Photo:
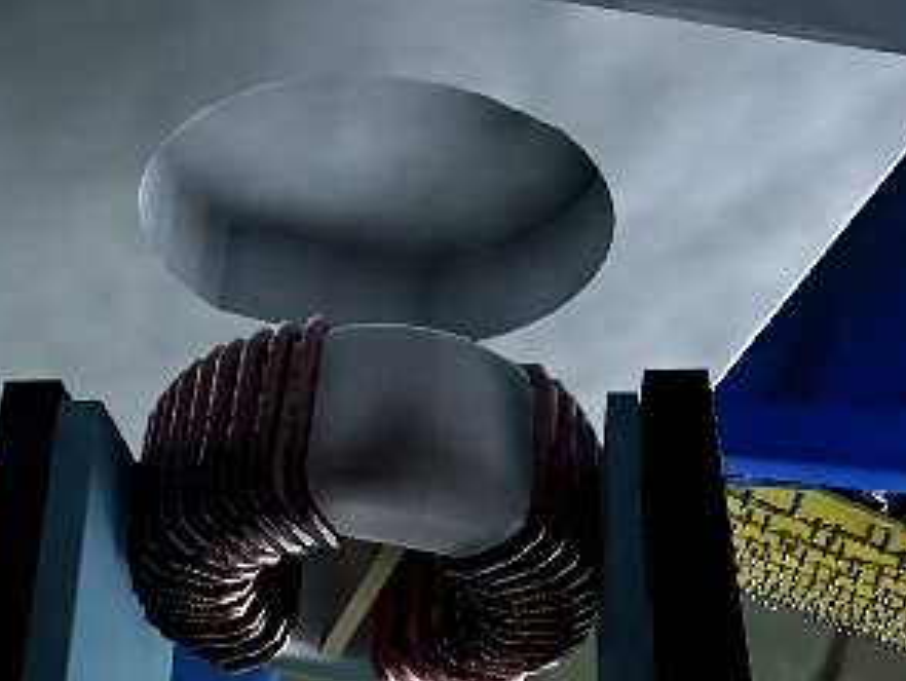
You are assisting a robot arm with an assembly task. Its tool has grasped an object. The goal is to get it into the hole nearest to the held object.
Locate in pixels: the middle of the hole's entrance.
(373, 231)

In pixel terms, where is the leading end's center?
(372, 434)

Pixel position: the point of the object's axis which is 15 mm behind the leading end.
(361, 596)

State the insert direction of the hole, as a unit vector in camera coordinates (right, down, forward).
[0.10, -0.90, 0.42]

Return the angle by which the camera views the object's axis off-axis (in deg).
56.5°

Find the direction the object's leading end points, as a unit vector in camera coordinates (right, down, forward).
[0.09, -0.85, 0.52]

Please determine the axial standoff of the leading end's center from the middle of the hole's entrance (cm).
2.02 cm

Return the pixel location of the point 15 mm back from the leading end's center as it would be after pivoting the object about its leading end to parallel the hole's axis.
(359, 605)

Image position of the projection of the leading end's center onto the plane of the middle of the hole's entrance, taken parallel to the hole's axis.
(387, 229)

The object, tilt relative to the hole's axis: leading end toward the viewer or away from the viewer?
Away

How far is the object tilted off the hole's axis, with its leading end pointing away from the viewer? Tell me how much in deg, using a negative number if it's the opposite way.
6.4

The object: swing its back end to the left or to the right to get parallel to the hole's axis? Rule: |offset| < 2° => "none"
none

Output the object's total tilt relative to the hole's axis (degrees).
6.4°
